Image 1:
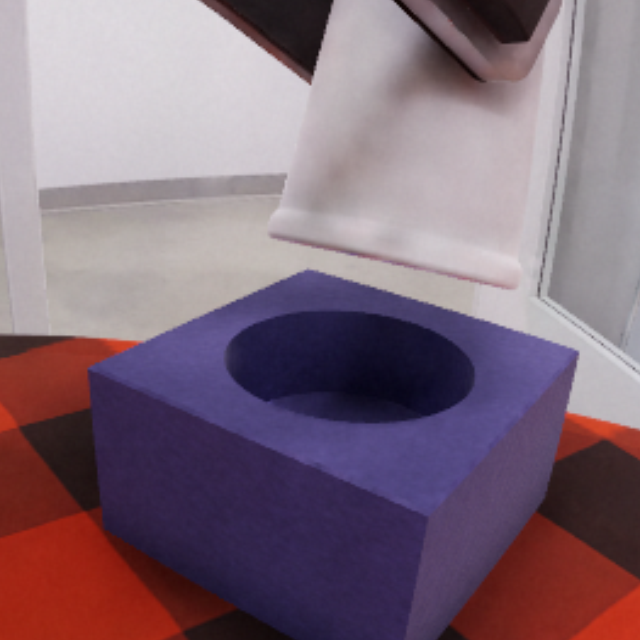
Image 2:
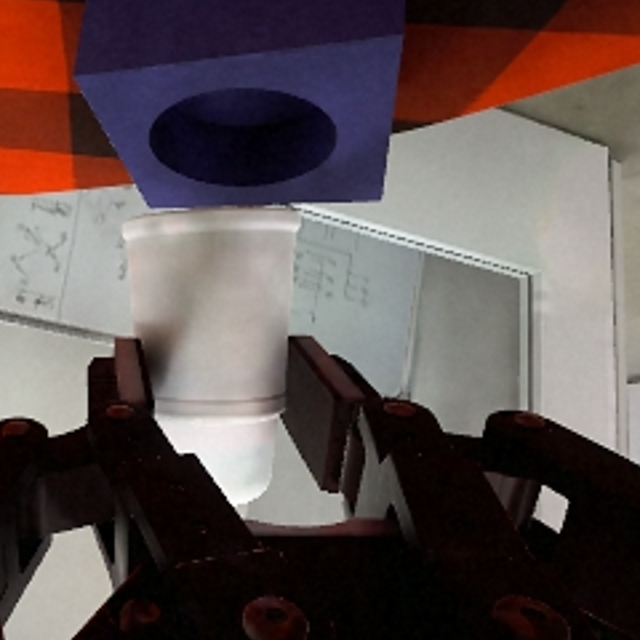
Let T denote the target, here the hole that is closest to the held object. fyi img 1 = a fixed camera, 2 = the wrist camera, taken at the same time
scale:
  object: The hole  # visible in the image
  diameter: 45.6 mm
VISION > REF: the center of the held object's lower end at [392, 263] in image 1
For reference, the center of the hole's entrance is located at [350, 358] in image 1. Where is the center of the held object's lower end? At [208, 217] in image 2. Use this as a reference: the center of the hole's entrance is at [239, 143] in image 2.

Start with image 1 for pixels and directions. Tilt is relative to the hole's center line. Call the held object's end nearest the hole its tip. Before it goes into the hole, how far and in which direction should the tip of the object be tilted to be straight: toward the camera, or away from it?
18.9° away from the camera
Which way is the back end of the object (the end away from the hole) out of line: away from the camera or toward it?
Away from the camera
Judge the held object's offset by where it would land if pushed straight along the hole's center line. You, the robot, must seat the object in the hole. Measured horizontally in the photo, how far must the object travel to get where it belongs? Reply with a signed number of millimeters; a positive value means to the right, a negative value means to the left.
-5.8 mm
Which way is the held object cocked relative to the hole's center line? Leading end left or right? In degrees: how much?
Left, 6.9 deg
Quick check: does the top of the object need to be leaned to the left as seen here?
Yes.
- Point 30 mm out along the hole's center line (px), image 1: [362, 196]
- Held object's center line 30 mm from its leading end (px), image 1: [425, 92]
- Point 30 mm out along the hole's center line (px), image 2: [227, 254]
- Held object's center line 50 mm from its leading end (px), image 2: [210, 414]
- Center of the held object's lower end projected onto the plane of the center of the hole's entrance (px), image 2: [216, 148]
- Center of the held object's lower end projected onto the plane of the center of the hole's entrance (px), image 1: [382, 366]
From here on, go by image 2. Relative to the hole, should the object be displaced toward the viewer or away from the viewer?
Toward the viewer
